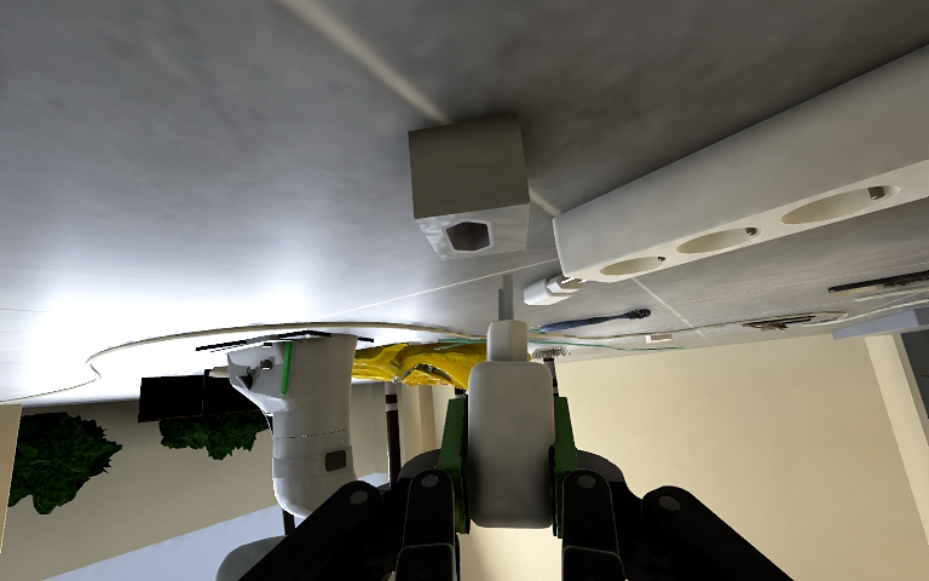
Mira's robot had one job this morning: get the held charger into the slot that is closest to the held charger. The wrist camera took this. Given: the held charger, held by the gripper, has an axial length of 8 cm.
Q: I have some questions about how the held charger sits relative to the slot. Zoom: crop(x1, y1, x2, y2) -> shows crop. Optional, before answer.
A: crop(240, 121, 700, 581)
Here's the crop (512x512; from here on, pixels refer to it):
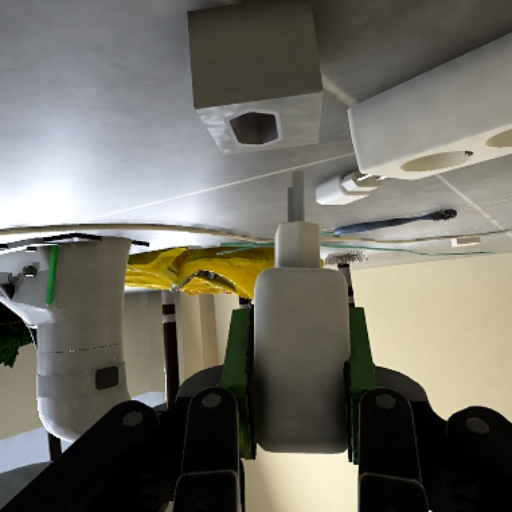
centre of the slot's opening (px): (255, 130)
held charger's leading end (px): (295, 180)
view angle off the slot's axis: 70°
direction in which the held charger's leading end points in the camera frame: [0.02, -0.96, 0.28]
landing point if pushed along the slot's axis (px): (288, 126)
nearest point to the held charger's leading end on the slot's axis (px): (260, 184)

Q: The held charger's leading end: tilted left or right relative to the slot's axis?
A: right

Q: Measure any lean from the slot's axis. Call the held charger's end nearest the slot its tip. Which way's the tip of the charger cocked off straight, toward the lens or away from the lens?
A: Away

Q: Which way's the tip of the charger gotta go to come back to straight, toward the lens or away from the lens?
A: Toward

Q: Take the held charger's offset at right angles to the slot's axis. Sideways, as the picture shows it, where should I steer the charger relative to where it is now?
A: Further left

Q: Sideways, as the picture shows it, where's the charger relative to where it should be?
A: Too far right
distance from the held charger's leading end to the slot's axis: 12.1 mm
